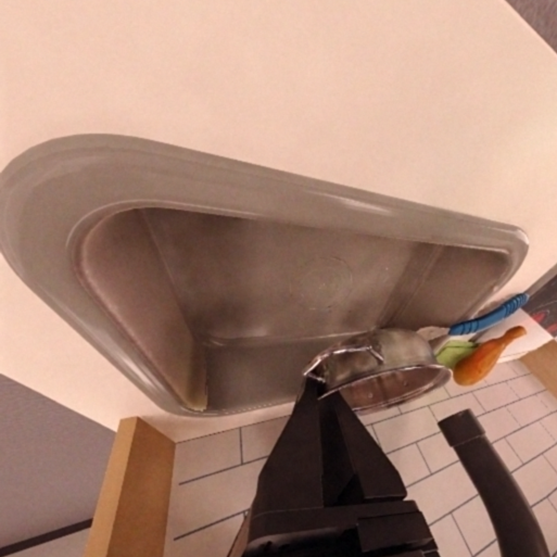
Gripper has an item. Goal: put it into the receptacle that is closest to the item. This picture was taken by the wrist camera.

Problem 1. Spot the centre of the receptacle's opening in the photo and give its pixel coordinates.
x=346, y=345
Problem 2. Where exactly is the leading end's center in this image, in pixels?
x=366, y=358
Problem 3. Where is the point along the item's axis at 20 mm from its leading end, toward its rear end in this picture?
x=374, y=383
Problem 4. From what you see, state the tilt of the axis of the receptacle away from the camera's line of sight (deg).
59
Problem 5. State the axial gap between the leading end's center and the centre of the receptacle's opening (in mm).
9.1
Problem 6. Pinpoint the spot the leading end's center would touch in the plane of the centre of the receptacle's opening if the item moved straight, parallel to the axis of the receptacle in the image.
x=362, y=349
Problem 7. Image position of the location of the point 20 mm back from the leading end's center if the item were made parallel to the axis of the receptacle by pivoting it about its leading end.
x=377, y=381
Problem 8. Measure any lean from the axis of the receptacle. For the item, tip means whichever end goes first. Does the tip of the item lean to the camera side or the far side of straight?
It leans to the camera side, by 2°.
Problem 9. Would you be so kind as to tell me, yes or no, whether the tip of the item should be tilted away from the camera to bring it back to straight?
Yes
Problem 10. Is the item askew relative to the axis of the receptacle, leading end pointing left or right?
right
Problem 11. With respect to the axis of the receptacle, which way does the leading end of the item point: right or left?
right
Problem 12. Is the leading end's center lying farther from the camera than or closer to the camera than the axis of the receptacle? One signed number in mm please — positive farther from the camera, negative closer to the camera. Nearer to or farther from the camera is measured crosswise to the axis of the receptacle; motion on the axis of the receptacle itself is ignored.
15.5
